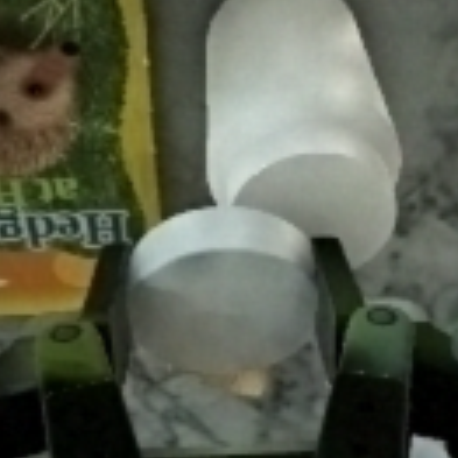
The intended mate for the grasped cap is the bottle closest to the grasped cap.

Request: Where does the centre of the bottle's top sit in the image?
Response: (312, 220)
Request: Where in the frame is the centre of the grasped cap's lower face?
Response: (223, 274)
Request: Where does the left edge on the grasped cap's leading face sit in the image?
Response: (129, 283)
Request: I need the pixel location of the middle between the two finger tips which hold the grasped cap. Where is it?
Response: (222, 269)
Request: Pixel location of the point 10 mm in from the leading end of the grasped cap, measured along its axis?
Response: (224, 307)
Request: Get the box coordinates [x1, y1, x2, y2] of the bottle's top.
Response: [228, 152, 397, 280]
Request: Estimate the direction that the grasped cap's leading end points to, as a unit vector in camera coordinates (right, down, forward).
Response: [-0.03, -0.63, 0.77]
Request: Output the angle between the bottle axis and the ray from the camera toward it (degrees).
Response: 42°
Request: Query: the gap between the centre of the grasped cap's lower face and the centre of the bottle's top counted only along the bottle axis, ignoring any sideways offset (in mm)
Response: 5.0 mm
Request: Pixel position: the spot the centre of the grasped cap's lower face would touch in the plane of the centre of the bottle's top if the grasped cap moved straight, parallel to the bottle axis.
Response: (222, 260)
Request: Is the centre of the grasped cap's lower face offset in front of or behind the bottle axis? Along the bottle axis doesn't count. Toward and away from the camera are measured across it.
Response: behind
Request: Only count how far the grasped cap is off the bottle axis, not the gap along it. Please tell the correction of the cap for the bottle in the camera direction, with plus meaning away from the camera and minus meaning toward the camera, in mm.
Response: -10.6 mm
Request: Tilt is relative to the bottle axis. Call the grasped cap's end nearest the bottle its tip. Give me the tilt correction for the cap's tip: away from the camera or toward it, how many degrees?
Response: Away from the camera, 4°
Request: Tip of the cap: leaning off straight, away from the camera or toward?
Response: Toward
